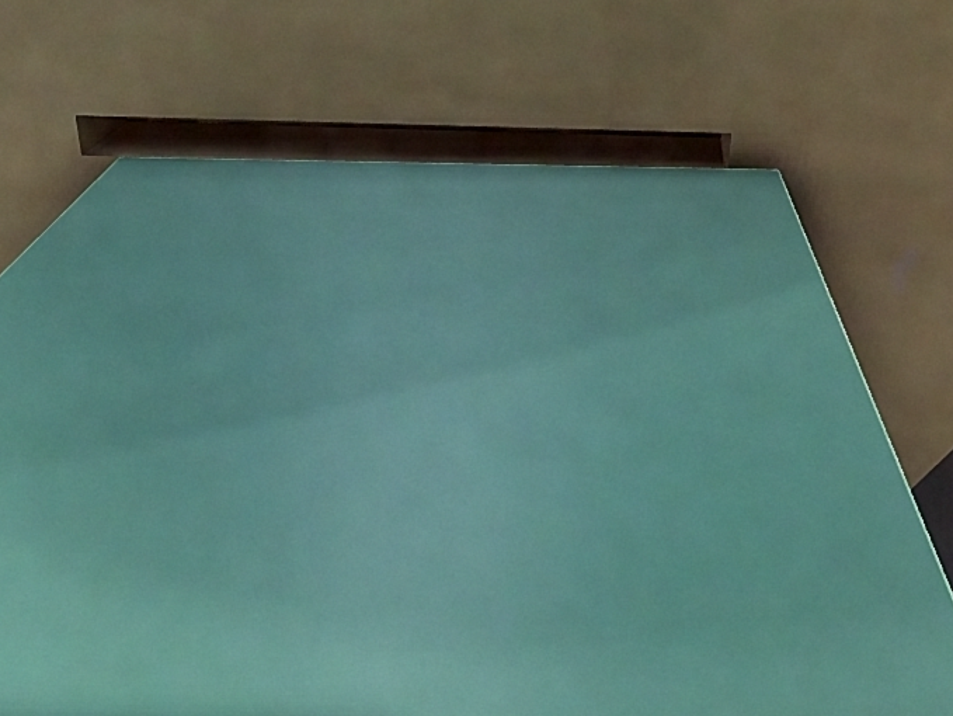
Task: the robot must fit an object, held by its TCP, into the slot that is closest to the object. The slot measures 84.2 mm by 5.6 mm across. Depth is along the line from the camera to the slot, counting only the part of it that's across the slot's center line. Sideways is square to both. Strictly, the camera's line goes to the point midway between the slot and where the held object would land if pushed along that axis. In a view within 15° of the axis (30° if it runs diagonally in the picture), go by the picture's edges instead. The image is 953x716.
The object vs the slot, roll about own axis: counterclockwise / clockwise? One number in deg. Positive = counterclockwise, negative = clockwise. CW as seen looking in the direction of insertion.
0
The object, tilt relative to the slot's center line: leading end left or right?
left
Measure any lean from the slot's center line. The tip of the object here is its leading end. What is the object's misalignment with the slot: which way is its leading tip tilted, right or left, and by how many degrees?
Left, 4 degrees
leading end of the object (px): (432, 168)
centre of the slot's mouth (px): (381, 145)
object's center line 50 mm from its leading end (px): (365, 373)
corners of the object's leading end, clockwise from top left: (120, 156), (778, 169), (776, 182), (121, 168)
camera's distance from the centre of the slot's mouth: 15.0 cm
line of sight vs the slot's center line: 22°
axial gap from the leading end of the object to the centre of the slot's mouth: 5.6 mm
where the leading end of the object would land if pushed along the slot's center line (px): (439, 154)
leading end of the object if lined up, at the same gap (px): (372, 159)
